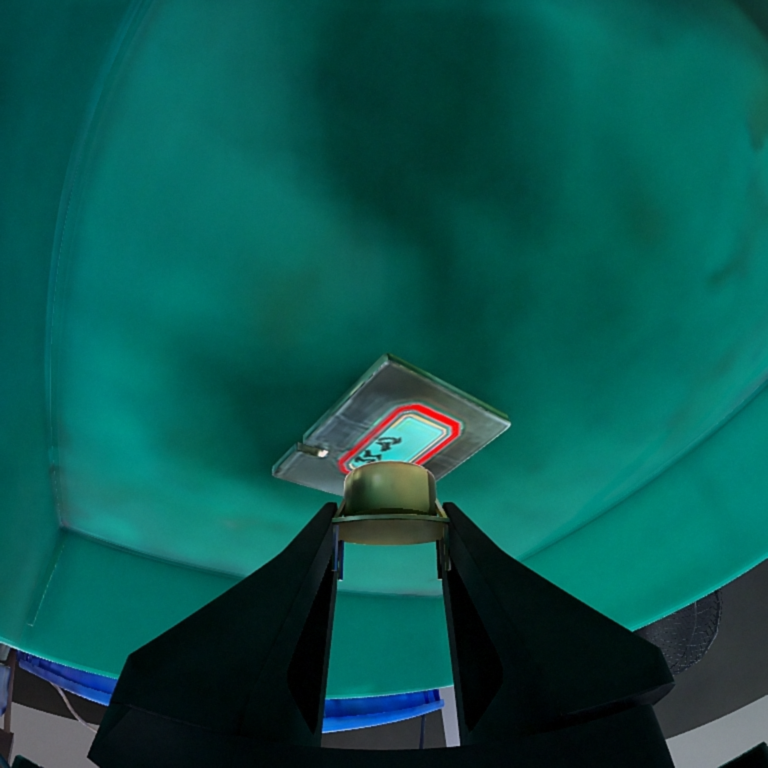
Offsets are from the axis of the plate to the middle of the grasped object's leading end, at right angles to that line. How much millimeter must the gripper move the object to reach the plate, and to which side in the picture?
1.0 mm to the right
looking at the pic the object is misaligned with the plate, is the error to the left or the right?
to the left
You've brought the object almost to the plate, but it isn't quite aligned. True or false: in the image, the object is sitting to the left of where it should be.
True
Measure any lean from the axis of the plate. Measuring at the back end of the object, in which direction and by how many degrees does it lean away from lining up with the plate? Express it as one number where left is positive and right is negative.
+8°
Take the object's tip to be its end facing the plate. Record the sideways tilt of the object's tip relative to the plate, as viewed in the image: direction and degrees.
Right, 8°
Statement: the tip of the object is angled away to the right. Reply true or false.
true
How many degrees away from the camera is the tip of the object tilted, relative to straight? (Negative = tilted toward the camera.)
-8°
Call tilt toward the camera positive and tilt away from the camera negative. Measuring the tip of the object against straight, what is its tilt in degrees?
+8°
